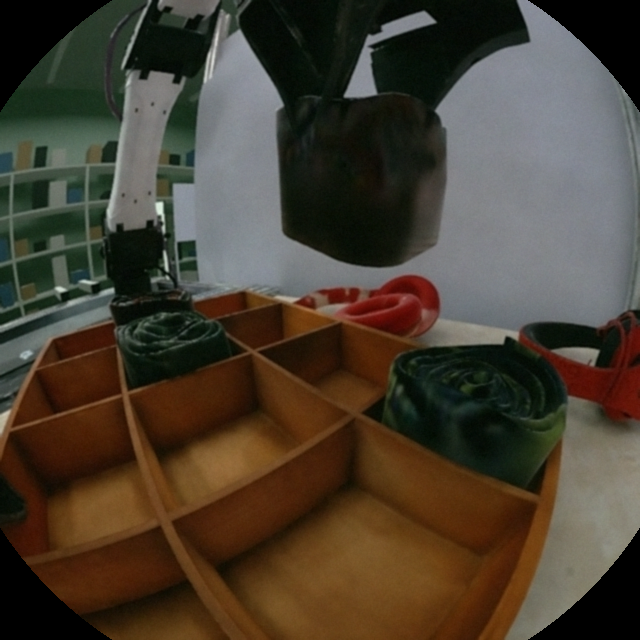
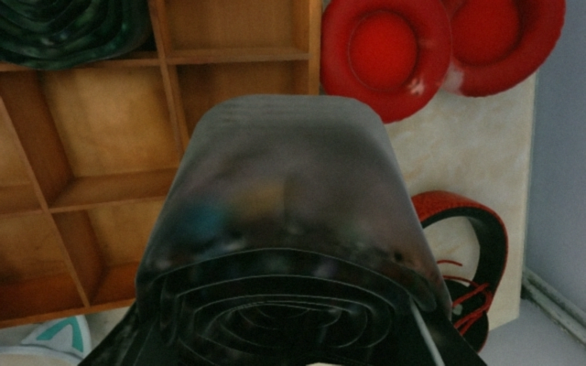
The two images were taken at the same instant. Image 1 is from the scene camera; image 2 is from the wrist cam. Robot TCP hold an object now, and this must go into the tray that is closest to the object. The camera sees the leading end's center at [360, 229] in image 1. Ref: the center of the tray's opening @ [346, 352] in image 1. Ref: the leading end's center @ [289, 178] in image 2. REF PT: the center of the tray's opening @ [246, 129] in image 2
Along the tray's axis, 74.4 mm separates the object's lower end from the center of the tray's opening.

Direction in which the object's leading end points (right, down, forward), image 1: [-0.02, 0.77, 0.64]
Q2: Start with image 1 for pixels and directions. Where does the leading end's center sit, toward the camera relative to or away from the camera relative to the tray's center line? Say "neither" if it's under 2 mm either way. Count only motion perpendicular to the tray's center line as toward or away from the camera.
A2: Away
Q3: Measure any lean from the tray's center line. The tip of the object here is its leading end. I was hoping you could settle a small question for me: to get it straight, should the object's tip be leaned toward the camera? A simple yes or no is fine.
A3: Yes
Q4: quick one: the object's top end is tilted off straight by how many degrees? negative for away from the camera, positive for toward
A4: +20°
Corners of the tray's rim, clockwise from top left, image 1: [255, 351], [342, 321], [432, 351], [353, 411]
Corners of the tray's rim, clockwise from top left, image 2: [166, 64], [309, 59], [307, 179], [189, 192]
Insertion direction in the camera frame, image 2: [-0.23, -0.45, 0.86]
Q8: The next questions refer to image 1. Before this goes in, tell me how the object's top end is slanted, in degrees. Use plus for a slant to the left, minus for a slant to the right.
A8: -4°
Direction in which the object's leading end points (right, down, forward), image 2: [0.00, -0.69, 0.72]
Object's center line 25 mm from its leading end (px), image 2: [289, 221]
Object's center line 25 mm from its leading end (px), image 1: [364, 188]
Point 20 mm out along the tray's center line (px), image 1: [347, 322]
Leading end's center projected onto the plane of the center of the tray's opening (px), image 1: [356, 347]
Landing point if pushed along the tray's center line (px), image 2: [263, 127]
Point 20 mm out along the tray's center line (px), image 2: [250, 139]
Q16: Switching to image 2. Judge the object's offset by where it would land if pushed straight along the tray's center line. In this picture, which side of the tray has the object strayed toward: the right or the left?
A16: It has strayed toward the right.
